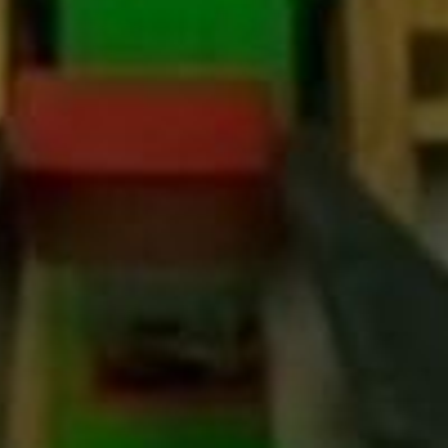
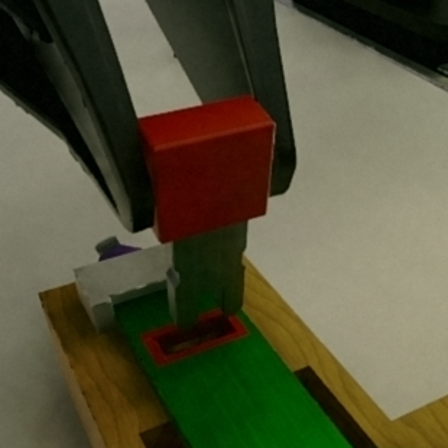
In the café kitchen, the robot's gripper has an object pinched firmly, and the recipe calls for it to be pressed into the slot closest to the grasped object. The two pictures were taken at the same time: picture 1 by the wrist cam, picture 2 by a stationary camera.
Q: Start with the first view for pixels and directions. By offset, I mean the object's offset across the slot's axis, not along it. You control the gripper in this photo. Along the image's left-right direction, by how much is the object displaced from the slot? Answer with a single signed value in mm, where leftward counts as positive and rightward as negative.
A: +3 mm
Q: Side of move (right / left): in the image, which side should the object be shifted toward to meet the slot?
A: Right
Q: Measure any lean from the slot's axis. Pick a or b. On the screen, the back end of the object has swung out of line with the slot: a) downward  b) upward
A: b
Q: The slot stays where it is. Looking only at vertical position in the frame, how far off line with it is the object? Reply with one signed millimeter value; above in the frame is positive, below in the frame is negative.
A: +2 mm
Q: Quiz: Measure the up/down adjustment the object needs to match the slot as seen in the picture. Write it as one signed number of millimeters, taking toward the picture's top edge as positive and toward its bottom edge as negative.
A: -2 mm
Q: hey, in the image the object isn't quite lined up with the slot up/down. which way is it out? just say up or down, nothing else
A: up
